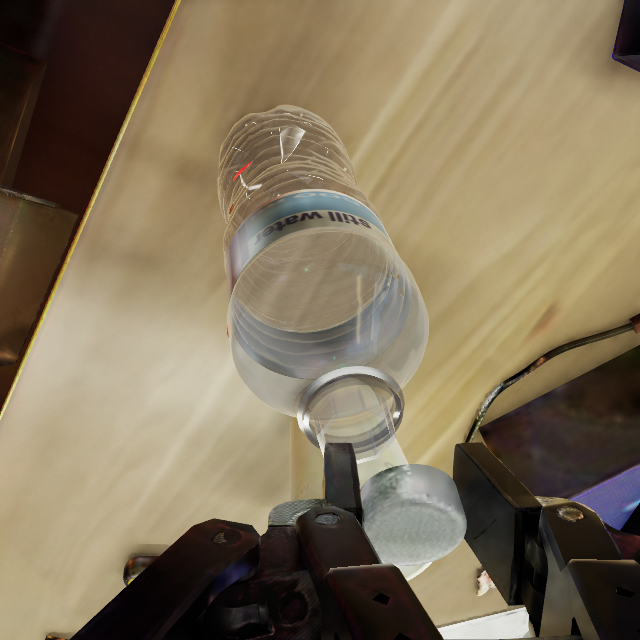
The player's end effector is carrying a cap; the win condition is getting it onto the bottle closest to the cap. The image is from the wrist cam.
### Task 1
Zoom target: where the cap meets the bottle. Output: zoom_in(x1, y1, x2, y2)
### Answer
zoom_in(300, 290, 560, 550)
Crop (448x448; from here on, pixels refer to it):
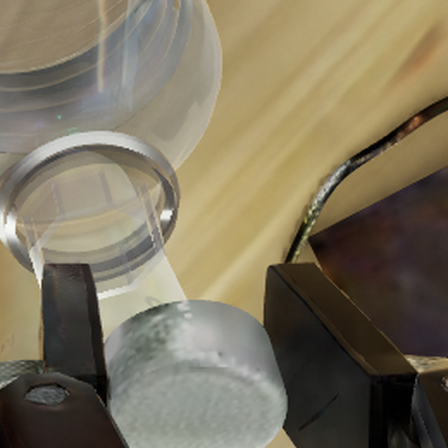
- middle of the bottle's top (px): (98, 253)
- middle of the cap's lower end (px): (183, 360)
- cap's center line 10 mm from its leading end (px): (196, 419)
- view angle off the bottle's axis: 47 deg
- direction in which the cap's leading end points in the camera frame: [-0.07, -0.59, 0.81]
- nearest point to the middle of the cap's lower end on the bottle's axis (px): (118, 329)
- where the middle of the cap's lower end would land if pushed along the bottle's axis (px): (160, 285)
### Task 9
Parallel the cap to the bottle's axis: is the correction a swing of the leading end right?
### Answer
no
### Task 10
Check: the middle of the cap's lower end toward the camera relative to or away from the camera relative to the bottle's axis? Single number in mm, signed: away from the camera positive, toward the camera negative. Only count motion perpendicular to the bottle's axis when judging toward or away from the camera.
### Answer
11
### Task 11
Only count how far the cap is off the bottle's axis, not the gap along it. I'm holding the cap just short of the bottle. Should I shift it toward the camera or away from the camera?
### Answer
I should shift it toward the camera.
